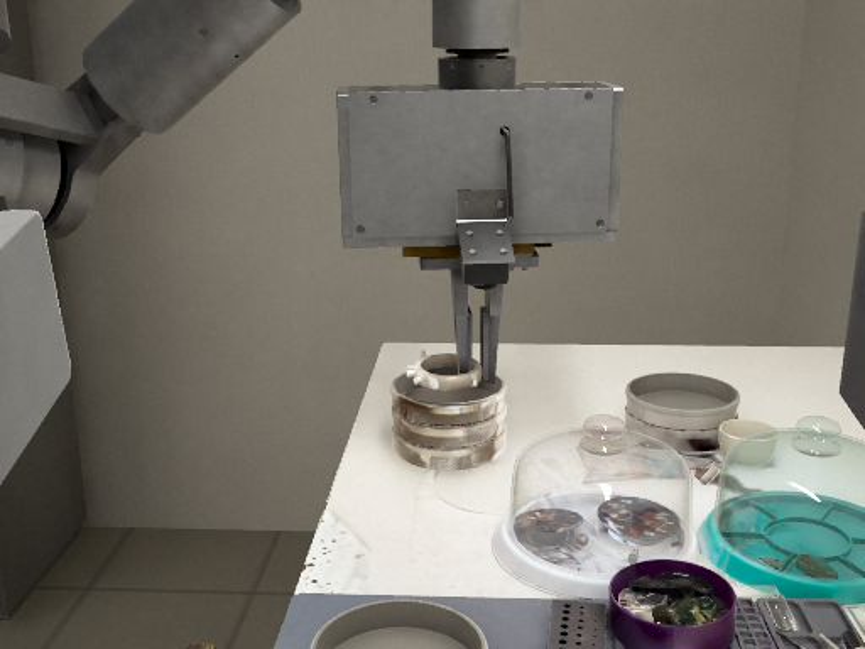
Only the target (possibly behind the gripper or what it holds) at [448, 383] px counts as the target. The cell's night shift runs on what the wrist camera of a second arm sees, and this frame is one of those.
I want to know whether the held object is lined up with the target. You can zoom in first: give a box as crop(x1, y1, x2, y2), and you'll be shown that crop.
crop(350, 270, 550, 470)
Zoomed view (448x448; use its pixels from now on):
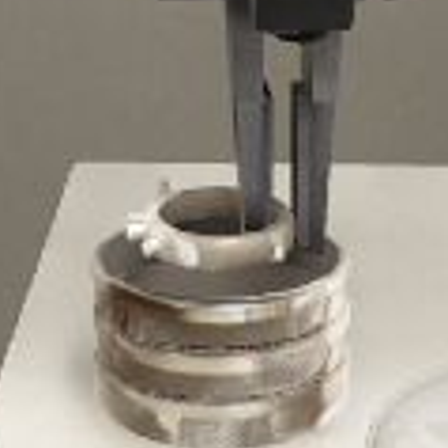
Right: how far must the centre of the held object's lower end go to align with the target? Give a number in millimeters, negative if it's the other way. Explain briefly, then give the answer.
Bottom at (219, 243), target at (219, 254)
Gap along the axis ≈ 2.9 mm
Pushed straight in, it lands at (219, 254)
Its miss has a component of 0.3 px left
Scale that way ≈ 3.77 px/mm
Offset = 0.3 / 3.77 = 0.1 mm
So: 0.1
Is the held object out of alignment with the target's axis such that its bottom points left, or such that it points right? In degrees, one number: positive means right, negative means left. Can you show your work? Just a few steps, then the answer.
Bottom at (219, 243)
10 mm back along its center line: (219, 208)
If it were straight, that would be at (218, 207)
The difference has a component of 0.3 px right
At about 3.79 px/mm, that's 0.3 / 3.79 = 0.1 mm
Its top leans asin(0.1 / 10) = 1° that way, so its bottom points left
So: -1
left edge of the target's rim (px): (98, 255)
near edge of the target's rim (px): (219, 298)
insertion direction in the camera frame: [0.01, 0.96, 0.29]
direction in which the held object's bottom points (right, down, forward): [0.00, 0.94, 0.34]
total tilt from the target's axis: 3°
